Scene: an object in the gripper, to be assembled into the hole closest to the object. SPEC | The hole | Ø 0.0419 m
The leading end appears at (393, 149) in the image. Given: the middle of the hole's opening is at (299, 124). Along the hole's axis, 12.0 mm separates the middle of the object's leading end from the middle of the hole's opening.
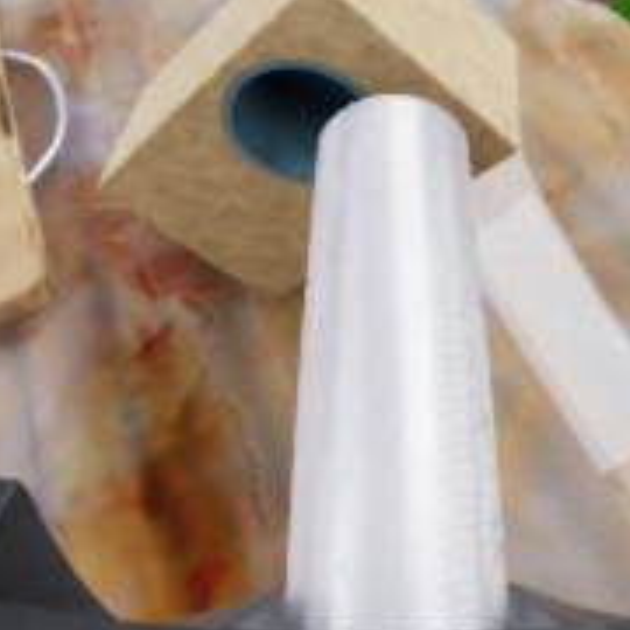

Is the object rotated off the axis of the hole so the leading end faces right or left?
Left

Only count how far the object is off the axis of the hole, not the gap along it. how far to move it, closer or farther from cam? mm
farther, 9.1 mm

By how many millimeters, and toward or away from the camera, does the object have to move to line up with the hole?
9.1 mm away from the camera.

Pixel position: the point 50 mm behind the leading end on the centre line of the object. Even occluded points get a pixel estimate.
(393, 299)

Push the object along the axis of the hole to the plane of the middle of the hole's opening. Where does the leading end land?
(396, 120)
